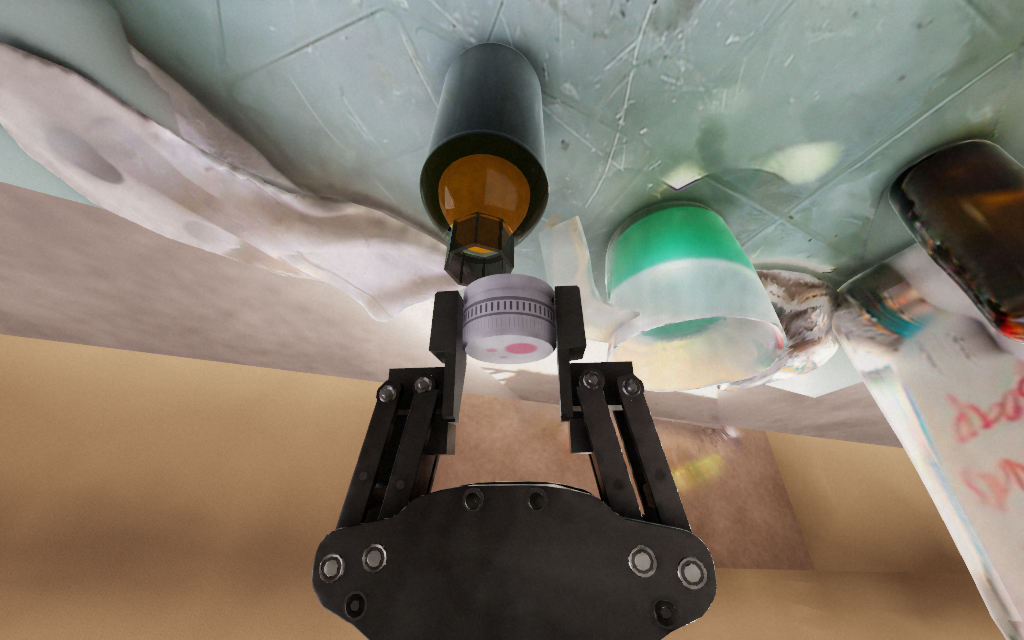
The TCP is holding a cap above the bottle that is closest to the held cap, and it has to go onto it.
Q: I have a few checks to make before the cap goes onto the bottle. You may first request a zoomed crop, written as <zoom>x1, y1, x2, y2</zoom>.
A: <zoom>410, 120, 640, 350</zoom>
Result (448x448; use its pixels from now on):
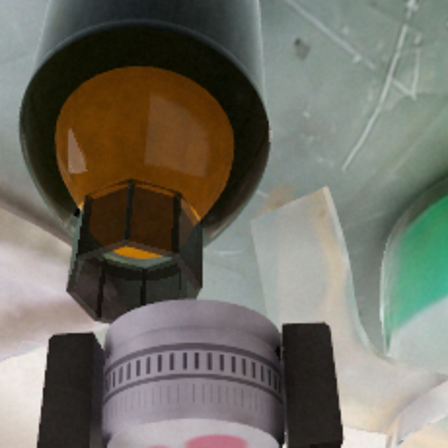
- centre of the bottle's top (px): (134, 289)
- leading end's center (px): (193, 344)
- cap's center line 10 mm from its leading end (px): (193, 400)
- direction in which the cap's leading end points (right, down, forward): [0.00, -0.91, 0.40]

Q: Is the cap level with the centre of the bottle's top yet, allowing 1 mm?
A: no
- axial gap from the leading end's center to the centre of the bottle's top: 12 mm
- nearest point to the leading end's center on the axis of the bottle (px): (129, 344)
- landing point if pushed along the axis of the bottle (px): (194, 290)

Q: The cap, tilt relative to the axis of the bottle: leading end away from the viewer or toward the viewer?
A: toward

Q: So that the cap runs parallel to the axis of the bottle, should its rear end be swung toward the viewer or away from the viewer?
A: toward

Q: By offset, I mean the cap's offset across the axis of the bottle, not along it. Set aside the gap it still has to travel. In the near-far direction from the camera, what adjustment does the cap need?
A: Move it farther from the camera.

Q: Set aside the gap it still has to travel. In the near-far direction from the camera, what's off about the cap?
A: It's too near the camera.
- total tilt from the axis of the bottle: 10°
